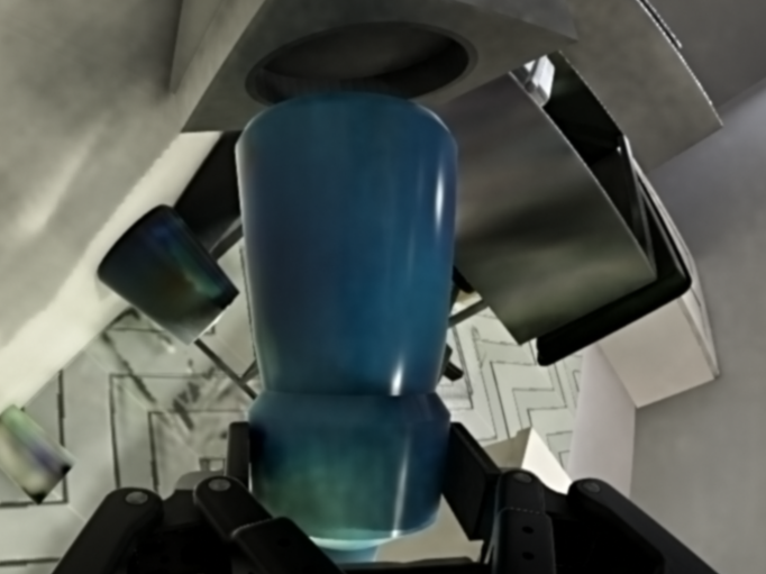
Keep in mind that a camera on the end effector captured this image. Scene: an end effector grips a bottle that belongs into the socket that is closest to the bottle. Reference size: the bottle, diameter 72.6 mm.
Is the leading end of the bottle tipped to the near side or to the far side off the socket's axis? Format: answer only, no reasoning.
far side

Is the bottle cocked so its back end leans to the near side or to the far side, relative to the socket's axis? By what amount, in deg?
8.1° to the near side

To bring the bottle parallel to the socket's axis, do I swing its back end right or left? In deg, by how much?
6.3° right

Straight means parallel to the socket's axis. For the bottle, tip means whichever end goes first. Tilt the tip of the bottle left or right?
Left
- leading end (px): (346, 137)
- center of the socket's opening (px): (362, 75)
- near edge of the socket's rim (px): (356, 28)
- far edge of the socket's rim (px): (366, 107)
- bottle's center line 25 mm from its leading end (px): (348, 208)
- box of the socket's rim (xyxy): [255, 26, 469, 110]
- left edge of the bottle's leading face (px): (246, 144)
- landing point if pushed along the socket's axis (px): (335, 78)
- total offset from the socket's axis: 9.4 mm
